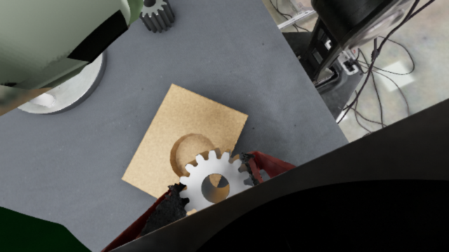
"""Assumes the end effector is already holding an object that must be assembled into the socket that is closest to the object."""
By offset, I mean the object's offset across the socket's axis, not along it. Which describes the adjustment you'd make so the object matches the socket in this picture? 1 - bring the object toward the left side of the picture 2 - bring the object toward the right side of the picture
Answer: 1

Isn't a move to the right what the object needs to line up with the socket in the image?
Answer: No

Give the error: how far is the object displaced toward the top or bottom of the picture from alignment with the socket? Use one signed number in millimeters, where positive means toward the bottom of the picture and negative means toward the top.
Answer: +12.9 mm

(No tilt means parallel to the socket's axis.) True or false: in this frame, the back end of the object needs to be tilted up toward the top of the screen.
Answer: True
